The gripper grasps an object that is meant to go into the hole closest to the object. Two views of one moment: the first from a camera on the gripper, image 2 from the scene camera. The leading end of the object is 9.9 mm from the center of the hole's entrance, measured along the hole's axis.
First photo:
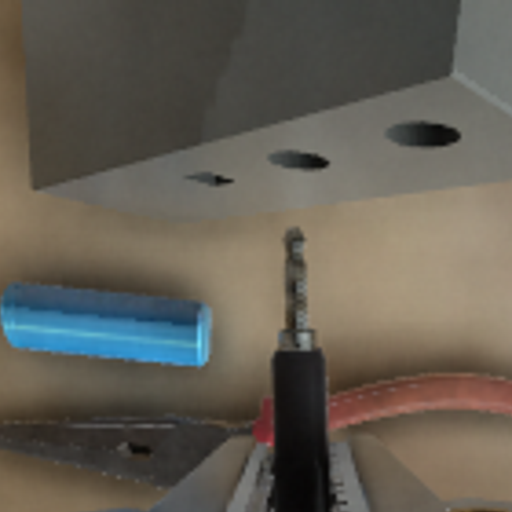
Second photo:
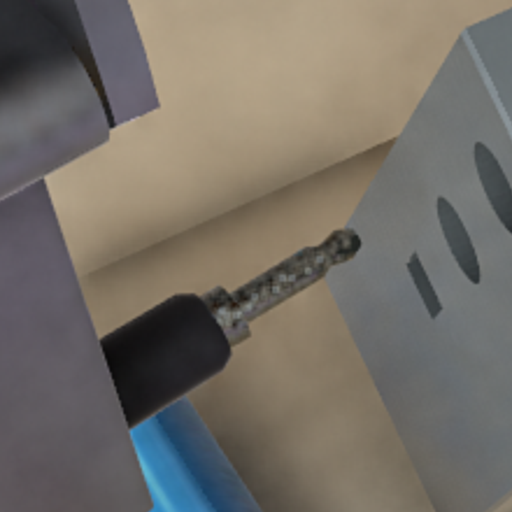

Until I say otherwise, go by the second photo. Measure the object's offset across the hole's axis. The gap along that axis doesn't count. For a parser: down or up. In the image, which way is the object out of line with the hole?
up
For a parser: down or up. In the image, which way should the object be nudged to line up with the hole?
down
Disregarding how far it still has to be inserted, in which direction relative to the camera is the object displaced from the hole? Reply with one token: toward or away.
toward
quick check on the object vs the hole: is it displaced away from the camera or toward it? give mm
toward the camera, 3.5 mm
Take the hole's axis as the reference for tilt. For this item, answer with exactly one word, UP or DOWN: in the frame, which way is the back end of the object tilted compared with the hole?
DOWN
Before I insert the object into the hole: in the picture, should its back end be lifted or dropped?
Lifted
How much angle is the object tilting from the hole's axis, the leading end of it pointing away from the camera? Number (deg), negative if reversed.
2
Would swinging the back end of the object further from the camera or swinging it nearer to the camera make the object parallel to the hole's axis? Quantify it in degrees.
2 degrees further
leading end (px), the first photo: [293, 227]
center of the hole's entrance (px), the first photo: [298, 161]
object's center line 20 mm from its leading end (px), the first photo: [298, 367]
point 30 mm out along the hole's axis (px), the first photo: [285, 367]
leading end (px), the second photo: [357, 236]
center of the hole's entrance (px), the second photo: [458, 240]
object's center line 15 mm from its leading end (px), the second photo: [229, 314]
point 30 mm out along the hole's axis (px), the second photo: [185, 361]
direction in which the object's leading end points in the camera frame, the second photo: [0.83, -0.51, 0.22]
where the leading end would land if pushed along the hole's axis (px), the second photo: [447, 196]
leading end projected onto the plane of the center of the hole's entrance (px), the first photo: [298, 149]
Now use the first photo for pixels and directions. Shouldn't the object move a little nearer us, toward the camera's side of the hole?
No
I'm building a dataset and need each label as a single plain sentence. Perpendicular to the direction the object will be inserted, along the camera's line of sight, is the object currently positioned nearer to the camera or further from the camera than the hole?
It is positioned nearer to the camera.
